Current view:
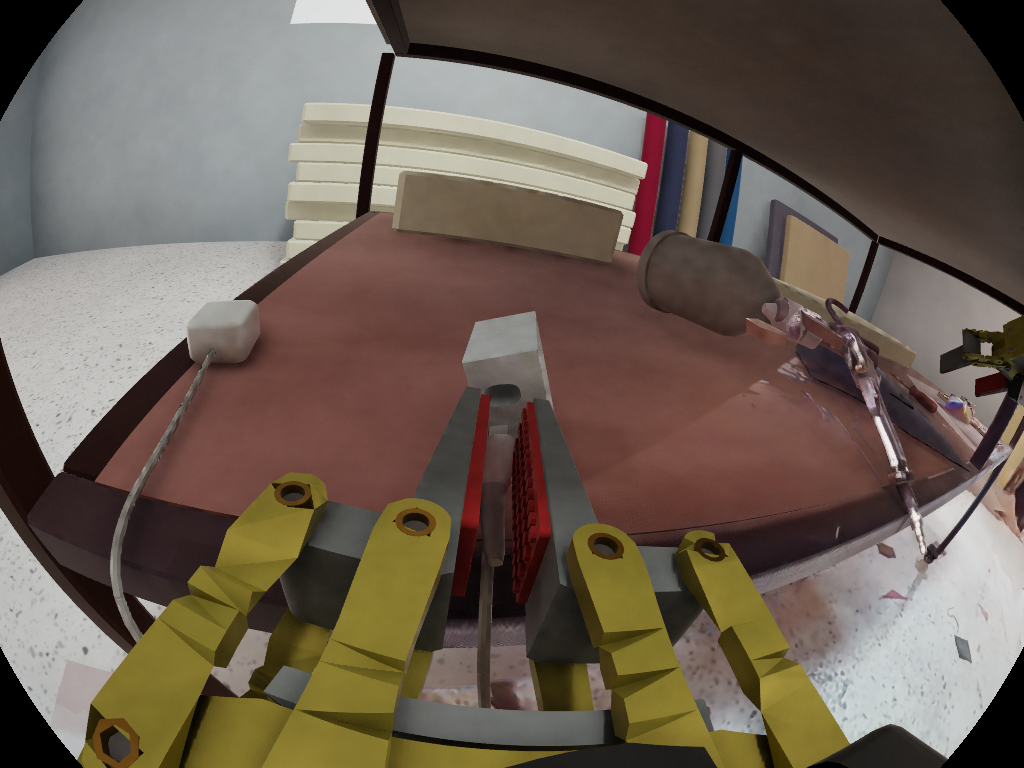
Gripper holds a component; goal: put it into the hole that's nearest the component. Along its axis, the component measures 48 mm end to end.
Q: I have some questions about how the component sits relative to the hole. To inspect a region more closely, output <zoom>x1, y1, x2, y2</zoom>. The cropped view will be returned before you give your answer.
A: <zoom>410, 350, 570, 510</zoom>
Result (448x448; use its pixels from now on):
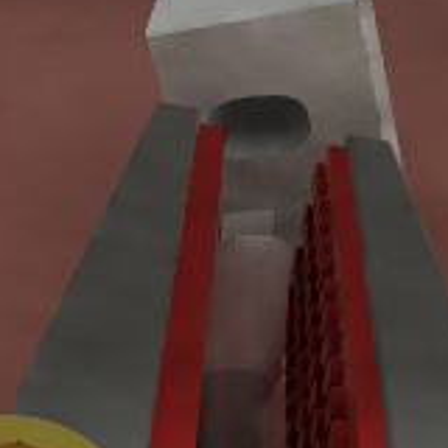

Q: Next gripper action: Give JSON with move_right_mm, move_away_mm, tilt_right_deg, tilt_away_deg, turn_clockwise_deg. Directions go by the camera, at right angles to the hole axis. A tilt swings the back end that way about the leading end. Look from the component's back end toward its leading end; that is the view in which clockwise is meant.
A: {"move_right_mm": -0.1, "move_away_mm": -5.6, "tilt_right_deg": -2, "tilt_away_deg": -5, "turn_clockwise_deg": 0}
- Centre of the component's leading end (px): x=250, y=214
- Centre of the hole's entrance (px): x=258, y=127
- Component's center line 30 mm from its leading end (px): x=238, y=410
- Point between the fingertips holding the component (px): x=254, y=231
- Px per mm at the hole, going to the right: 8.1
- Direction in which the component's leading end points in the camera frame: [0.02, -0.56, 0.83]

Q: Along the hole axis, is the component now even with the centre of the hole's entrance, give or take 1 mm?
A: No
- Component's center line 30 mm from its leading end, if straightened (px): x=231, y=391
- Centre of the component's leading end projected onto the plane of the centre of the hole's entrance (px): x=255, y=165
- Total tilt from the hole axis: 5 degrees
